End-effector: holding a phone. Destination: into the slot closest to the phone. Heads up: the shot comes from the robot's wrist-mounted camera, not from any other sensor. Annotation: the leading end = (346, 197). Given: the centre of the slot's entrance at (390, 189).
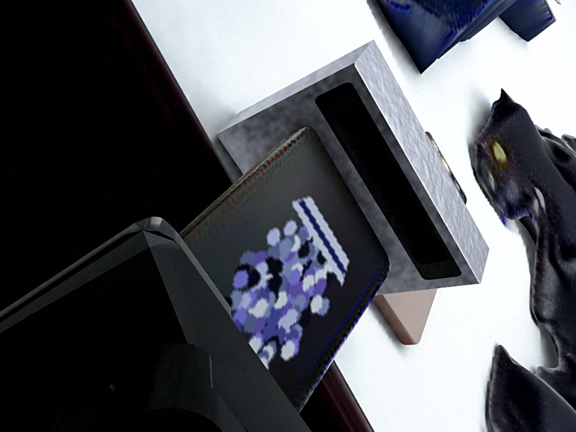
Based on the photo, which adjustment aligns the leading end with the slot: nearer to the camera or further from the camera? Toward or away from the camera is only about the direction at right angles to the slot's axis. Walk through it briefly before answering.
Leading end at (346, 197), slot at (390, 189)
Gap along the axis ≈ 6.9 mm
Pushed straight in, it lands at (351, 188)
Its miss has a component of 16.2 px further from the camera
Scale that way ≈ 1.84 px/mm
Offset = 16.2 / 1.84 = 8.8 mm
So: nearer
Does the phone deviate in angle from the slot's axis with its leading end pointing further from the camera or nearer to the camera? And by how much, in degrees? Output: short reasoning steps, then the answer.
Leading end at (346, 197)
50 mm back along its center line: (288, 267)
If it were straight, that would be at (301, 272)
The difference has a component of 3.1 px further from the camera
At about 1.7 px/mm, that's 3.1 / 1.7 = 1.8 mm
Its tail end leans asin(1.8 / 50) = 2° that way, so its leading end points nearer to the camera
So: 2° nearer
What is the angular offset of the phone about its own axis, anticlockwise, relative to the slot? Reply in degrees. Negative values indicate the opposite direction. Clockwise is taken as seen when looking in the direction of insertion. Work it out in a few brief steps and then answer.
Across its leading end, its midline runs from (305, 127) to (384, 262)
Matched to the slot, that would run from (306, 127) to (383, 263)
So it's rolled about 1° anticlockwise
So: 1
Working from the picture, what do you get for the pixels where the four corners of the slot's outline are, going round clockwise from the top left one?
(327, 115), (358, 102), (450, 260), (418, 265)
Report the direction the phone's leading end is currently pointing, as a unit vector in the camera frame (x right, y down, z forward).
[0.62, -0.56, 0.56]
